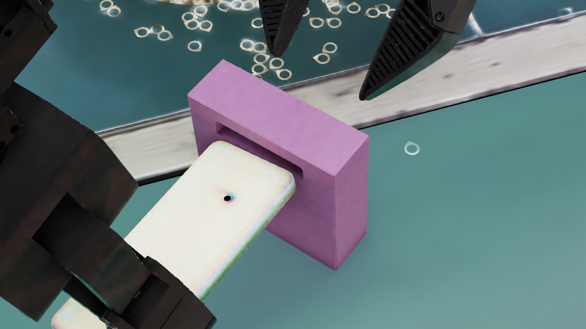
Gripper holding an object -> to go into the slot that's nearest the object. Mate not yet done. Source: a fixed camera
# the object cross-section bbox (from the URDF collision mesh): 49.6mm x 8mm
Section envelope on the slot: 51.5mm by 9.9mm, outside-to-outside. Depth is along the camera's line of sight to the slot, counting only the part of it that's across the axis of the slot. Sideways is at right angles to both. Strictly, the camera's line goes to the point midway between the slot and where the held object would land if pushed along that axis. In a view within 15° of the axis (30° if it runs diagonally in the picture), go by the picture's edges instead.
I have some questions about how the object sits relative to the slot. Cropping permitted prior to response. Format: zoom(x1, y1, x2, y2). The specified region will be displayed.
zoom(140, 40, 350, 250)
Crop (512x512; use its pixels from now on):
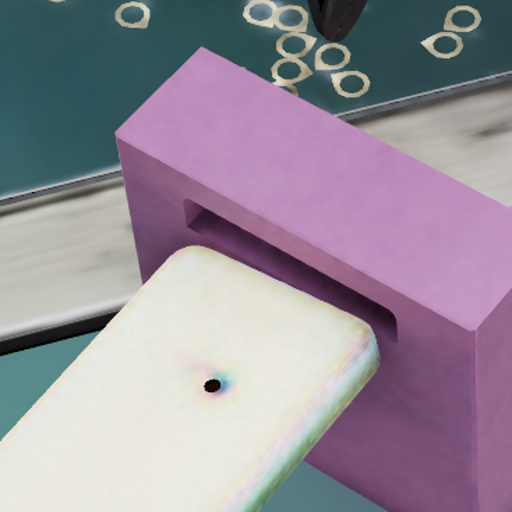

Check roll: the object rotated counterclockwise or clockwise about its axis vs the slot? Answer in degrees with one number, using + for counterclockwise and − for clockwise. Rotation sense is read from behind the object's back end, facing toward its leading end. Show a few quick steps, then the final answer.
Across its leading end, its midline runs from (198, 250) to (380, 335)
Matched to the slot, that would run from (196, 241) to (381, 344)
So it's rolled about 7° counterclockwise
Answer: +7

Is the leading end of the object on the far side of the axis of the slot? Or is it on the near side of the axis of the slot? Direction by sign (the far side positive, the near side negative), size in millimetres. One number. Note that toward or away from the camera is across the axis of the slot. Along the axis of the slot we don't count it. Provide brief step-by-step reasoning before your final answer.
Leading end at (287, 291), slot at (288, 269)
Gap along the axis ≈ 0.5 mm
Pushed straight in, it lands at (288, 290)
Its miss has a component of 15.6 px to the far side
Scale that way ≈ 2.34 px/mm
Offset = 15.6 / 2.34 = 6.7 mm
Answer: +6.7

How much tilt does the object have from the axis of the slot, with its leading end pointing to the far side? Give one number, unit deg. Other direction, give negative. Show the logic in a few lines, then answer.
Leading end at (287, 291)
50 mm back along its center line: (128, 472)
If it were straight, that would be at (126, 467)
The difference has a component of 2.3 px to the far side
At about 1.99 px/mm, that's 2.3 / 1.99 = 1.2 mm
Its back end leans asin(1.2 / 50) = 1° that way, so its leading end points to the near side
Answer: -1

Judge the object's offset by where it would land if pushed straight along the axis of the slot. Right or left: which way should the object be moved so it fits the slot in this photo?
left

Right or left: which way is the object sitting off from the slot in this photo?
right

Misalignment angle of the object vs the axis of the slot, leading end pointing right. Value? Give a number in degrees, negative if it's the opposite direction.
-1

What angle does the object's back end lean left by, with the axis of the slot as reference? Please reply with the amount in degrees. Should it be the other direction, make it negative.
-1

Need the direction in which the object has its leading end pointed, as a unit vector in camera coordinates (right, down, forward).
[0.58, -0.68, 0.45]
